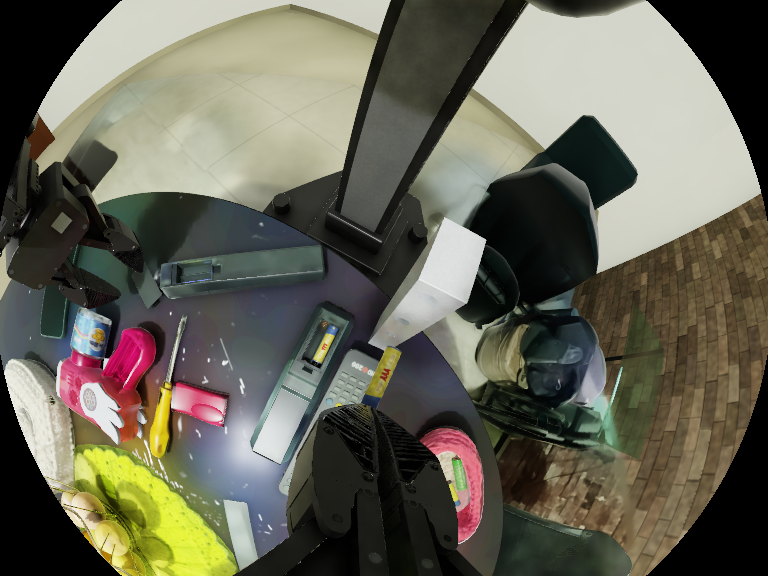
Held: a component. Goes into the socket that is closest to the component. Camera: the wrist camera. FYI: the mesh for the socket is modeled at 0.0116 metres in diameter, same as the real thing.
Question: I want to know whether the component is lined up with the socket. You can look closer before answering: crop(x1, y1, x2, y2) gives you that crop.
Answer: crop(350, 300, 450, 400)
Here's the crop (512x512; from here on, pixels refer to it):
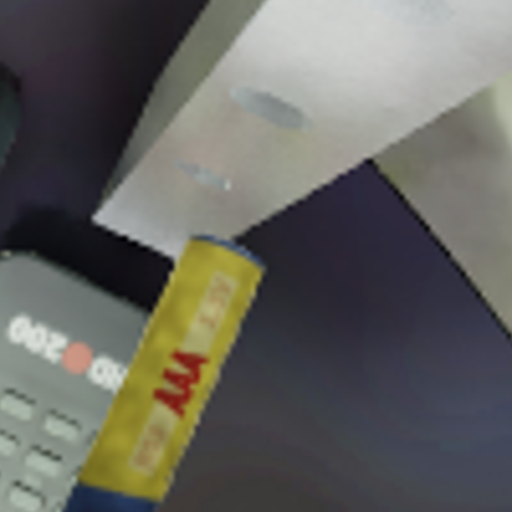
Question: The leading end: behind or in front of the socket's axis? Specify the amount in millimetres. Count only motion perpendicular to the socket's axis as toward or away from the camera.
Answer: Unclear from this view: probably between 4.0 mm in front and 6.0 mm behind. A closer look or another angle would help.
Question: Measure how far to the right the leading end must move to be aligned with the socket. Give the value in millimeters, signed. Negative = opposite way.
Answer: -2.1
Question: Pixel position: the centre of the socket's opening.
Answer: (271, 109)
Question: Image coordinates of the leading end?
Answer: (228, 248)
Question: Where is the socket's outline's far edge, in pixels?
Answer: (267, 121)
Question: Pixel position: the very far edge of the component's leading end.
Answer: (224, 256)
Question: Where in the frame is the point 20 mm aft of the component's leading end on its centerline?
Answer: (163, 393)
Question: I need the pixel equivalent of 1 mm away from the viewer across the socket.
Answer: 2.2
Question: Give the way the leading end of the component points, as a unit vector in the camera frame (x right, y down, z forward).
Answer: [0.41, -0.83, 0.39]
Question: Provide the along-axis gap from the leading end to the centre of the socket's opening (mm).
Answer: 19.1 mm
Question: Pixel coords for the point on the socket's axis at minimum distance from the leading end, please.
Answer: (212, 242)
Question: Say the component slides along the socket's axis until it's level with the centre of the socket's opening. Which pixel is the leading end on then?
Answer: (287, 115)
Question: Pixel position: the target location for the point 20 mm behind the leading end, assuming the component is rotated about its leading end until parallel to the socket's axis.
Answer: (162, 393)
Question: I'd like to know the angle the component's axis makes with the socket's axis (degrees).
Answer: 2 degrees
